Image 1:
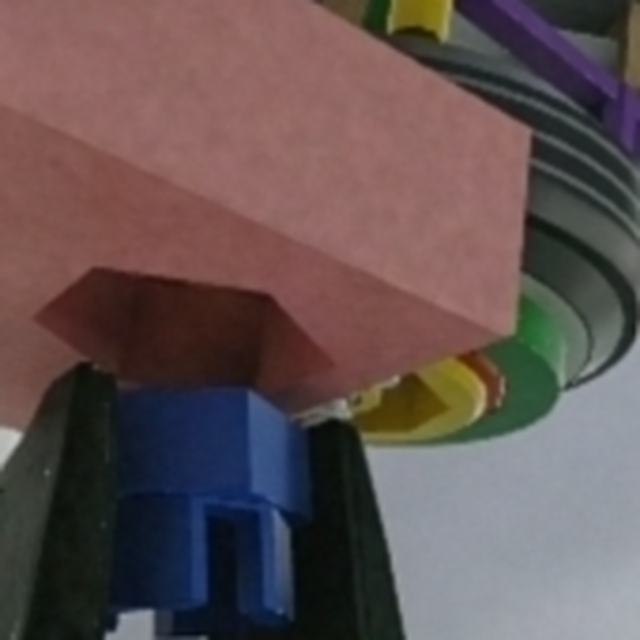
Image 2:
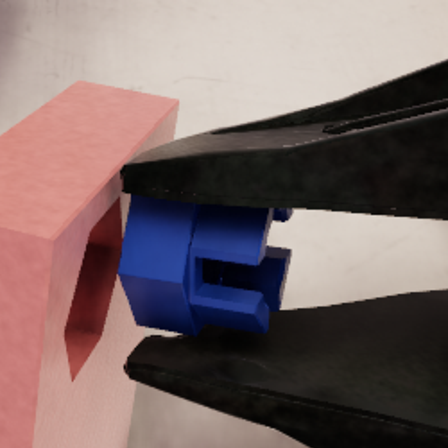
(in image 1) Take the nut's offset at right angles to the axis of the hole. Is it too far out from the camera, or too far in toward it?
Too far out from the camera, 14 mm.

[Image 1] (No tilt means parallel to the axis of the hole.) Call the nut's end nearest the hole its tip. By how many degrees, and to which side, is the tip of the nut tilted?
10° to the left

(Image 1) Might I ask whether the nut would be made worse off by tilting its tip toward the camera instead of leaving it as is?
No

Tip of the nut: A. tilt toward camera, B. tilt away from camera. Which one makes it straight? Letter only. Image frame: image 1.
A

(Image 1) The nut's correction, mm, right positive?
-1 mm
